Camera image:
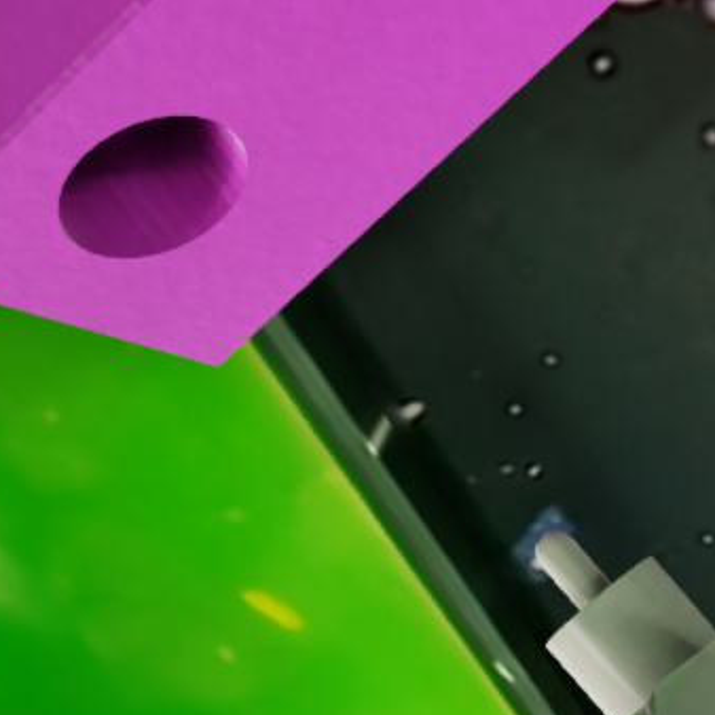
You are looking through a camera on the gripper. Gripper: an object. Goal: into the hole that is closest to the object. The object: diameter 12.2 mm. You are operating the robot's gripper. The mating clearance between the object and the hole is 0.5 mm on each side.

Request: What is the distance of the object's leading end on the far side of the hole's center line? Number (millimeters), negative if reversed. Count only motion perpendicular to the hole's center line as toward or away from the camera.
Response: 4.2
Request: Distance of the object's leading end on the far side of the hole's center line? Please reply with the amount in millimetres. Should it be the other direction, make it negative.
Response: 4.2
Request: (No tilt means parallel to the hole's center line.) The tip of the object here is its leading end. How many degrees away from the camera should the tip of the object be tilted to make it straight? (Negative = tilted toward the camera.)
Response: 8°
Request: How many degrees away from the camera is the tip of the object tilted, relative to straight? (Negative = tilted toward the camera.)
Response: -8°
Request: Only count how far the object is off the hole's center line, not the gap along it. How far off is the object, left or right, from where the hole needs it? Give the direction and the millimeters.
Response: 7.3 mm right
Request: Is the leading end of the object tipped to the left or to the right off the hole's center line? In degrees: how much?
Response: Left, 5°
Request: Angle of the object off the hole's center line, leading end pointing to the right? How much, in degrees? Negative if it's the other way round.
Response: -5
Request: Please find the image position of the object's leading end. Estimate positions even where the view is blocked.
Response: (542, 536)
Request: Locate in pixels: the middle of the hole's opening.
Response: (157, 190)
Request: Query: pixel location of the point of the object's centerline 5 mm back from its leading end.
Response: (589, 589)
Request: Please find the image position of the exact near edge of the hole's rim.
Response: (111, 134)
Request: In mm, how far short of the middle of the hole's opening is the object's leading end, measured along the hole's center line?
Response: 34.6 mm
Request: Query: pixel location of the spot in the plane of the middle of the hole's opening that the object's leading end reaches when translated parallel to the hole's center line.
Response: (270, 169)
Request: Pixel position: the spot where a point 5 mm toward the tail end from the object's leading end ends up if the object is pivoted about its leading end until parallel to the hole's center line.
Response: (584, 591)
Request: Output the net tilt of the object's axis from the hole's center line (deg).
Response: 9°
